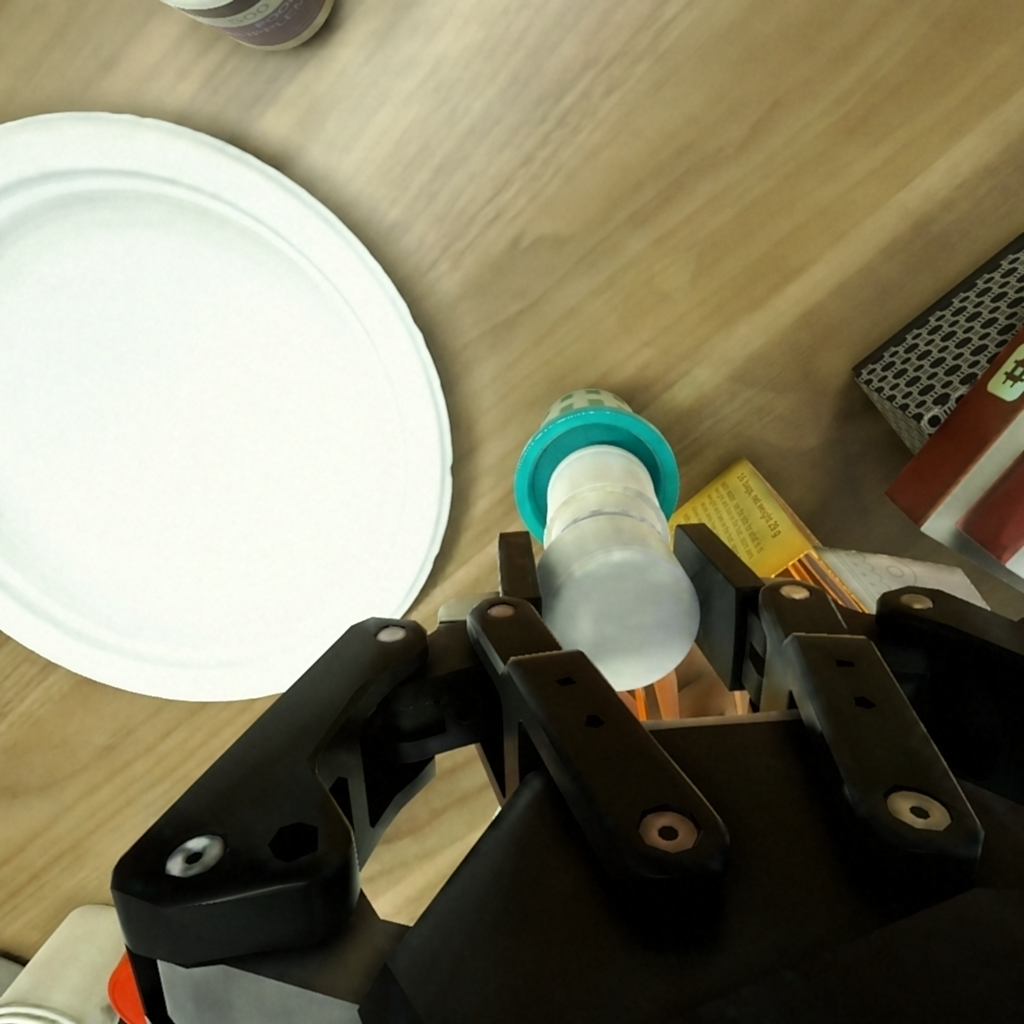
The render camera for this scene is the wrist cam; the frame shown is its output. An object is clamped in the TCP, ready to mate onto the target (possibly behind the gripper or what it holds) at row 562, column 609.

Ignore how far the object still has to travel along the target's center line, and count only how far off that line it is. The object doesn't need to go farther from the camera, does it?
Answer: Yes, it does.
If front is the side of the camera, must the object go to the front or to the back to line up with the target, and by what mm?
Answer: To the back, 5 mm.
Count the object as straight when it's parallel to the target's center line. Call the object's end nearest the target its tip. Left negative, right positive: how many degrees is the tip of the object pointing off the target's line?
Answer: -7°
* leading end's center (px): [605, 582]
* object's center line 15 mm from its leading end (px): [618, 613]
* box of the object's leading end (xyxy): [534, 515, 675, 644]
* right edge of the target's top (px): [669, 554]
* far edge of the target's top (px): [617, 613]
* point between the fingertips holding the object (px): [600, 564]
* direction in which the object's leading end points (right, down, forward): [-0.07, -0.35, 0.93]
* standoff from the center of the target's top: 19 mm
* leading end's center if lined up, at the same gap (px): [615, 599]
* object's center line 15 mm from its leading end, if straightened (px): [610, 616]
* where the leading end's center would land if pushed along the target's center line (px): [600, 546]
